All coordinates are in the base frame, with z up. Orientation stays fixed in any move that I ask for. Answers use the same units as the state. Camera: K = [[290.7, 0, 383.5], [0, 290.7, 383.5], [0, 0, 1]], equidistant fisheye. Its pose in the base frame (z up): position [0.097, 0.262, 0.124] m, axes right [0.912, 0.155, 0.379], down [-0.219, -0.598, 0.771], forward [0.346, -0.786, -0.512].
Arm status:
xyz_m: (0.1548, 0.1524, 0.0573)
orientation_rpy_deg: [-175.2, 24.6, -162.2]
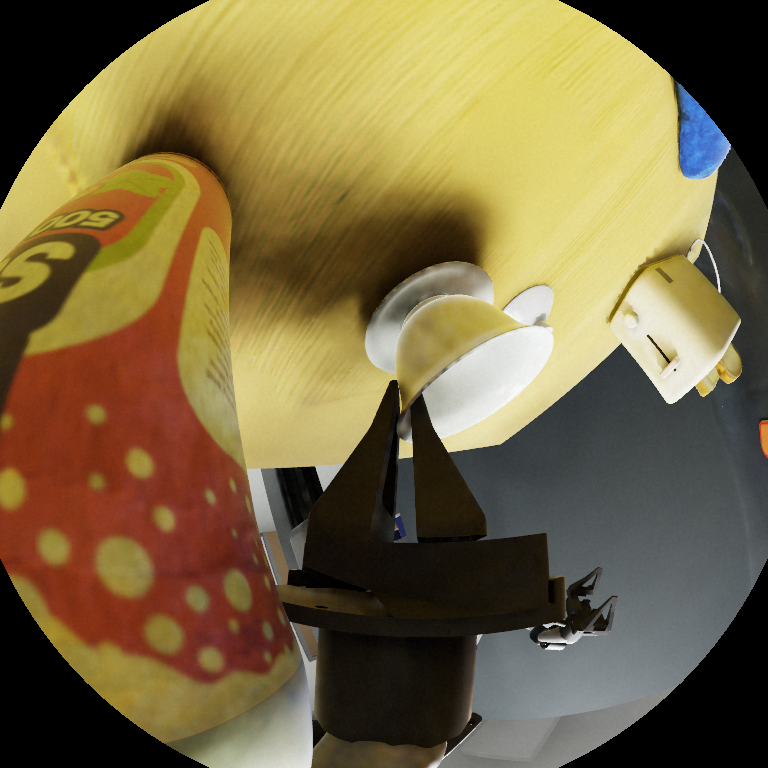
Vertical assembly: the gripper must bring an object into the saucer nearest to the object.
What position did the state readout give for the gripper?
(0.1548, 0.1524, 0.0573)

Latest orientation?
[-175.2, 24.6, -162.2]

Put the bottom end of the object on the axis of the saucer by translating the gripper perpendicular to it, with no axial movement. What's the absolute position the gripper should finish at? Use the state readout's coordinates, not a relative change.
(0.1666, 0.1394, 0.0573)
